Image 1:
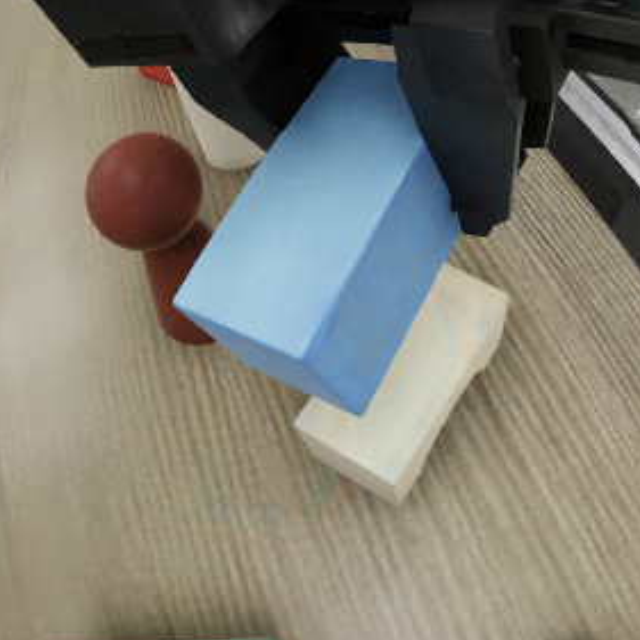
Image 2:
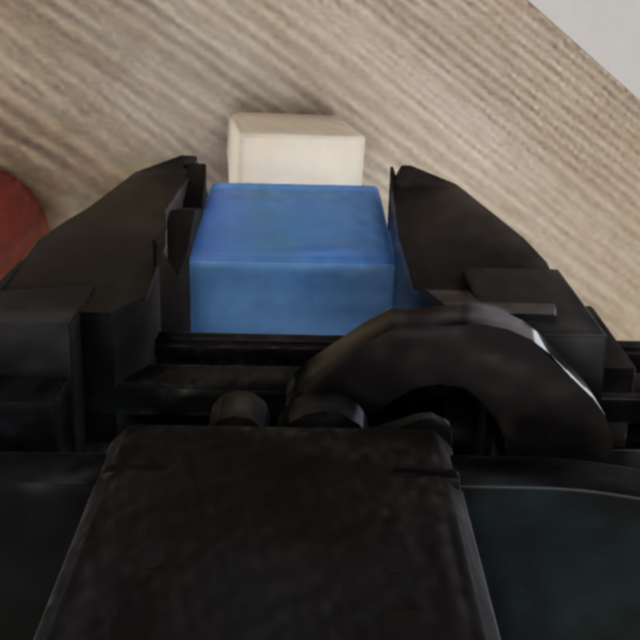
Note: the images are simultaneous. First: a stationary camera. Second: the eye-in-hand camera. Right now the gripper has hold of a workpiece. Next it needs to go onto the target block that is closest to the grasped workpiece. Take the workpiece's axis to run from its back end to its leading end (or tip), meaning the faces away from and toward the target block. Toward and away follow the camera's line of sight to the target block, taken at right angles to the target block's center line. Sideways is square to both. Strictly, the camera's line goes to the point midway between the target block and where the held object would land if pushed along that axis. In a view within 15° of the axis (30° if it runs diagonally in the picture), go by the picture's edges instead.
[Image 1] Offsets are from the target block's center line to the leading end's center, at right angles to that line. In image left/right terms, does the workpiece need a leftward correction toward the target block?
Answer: No

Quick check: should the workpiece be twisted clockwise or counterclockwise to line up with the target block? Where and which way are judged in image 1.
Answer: clockwise

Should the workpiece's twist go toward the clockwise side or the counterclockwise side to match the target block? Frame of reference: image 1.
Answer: clockwise

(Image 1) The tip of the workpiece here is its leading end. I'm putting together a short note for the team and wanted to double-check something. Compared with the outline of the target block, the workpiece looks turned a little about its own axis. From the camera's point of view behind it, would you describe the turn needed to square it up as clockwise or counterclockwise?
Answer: Clockwise

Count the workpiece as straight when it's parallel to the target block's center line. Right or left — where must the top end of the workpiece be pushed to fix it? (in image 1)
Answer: It must be pushed to the right.

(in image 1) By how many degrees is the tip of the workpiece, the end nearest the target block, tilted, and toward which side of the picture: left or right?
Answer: 14° to the right

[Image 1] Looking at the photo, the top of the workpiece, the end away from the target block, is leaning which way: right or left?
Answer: left

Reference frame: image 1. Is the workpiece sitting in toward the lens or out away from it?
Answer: out
